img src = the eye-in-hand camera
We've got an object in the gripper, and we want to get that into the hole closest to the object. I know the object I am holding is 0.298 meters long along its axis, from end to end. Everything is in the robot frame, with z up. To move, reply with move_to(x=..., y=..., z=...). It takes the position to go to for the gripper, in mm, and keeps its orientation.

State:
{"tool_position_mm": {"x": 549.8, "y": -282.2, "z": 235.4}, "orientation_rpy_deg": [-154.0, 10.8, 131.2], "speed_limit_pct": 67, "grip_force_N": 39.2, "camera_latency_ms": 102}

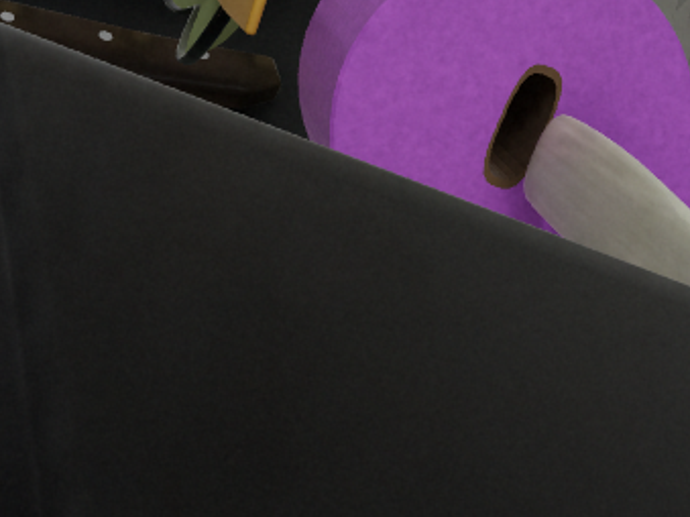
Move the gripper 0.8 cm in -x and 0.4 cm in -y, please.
move_to(x=541.8, y=-286.2, z=235.4)

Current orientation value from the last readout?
[-154.0, 10.8, 131.2]
